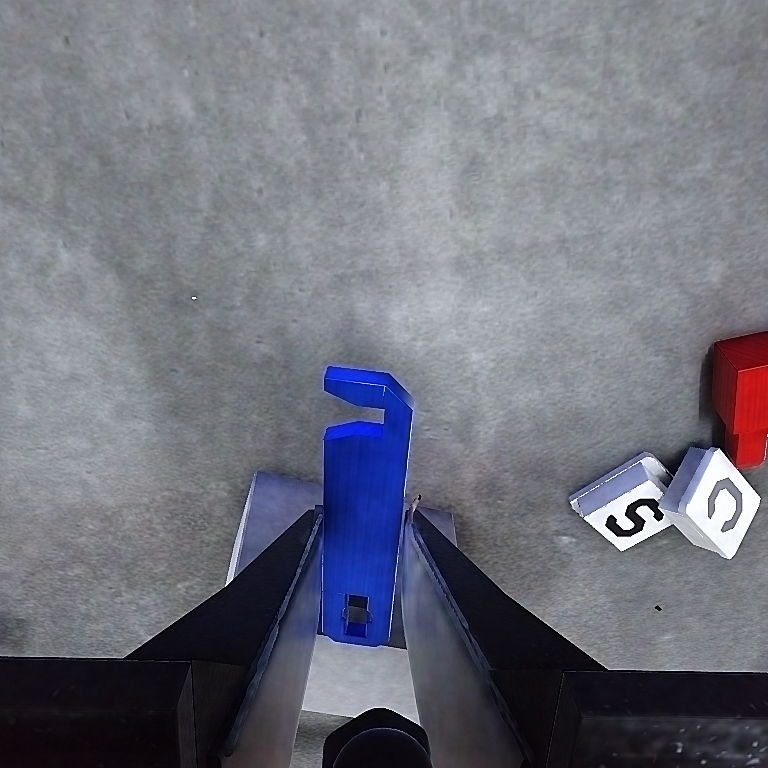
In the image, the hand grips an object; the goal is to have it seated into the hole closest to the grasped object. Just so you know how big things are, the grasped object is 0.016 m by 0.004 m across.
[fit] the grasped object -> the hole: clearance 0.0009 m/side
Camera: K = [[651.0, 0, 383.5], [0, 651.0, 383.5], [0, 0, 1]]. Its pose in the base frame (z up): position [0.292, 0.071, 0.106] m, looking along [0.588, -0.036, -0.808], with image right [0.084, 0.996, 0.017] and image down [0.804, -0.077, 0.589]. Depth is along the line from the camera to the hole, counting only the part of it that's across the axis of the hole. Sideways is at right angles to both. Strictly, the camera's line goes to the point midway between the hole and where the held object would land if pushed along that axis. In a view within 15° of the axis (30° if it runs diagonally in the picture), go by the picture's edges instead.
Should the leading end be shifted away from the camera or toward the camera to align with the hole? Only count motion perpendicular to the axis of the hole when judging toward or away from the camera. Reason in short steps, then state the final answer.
Leading end at (356, 637), hole at (351, 596)
Gap along the axis ≈ 6.3 mm
Pushed straight in, it lands at (348, 652)
Its miss has a component of 49.7 px toward the camera
Scale that way ≈ 3.3 px/mm
Offset = 49.7 / 3.3 = 15.1 mm
Final answer: away

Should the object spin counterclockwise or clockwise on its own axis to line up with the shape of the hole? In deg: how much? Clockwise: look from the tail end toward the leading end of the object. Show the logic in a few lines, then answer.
Across its leading end, its midline runs from (329, 634) to (382, 641)
Matched to the hole, that would run from (329, 637) to (382, 638)
So it's rolled about 8° clockwise
Final answer: counterclockwise, 8 deg

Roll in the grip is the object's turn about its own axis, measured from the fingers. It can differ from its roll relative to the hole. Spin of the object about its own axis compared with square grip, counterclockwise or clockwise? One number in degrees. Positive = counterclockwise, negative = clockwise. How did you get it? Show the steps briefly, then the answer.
Across its leading end, its midline runs from (329, 634) to (382, 641)
Square in the fingers, that would run from (329, 637) to (382, 638)
So it's rolled about 8° clockwise
Final answer: -8

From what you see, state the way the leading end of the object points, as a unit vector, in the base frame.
[0.99, -0.14, 0.02]

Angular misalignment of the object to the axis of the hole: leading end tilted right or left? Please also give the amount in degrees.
right, 14 deg

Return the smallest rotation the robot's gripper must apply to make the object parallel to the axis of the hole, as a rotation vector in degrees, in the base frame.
[0, 1, -15]

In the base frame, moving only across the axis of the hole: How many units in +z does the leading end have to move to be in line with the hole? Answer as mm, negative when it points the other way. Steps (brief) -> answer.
Move right ≈ -5.7 mm, along [0.36, 0.86, 0.37]
Move away from the camera ≈ 15.1 mm, along [0.14, 0.34, -0.93]
z: -5.7 × 0.37 + 15.1 × -0.93 = -16.2 mm
Final answer: -16.2
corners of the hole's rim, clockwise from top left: (320, 581), (382, 593), (383, 611), (318, 600)
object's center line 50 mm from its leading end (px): (364, 488)
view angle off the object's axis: 33 deg
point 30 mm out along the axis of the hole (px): (386, 523)
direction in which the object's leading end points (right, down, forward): [-0.06, 0.82, 0.58]
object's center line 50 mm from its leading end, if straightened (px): (427, 498)
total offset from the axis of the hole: 16.1 mm
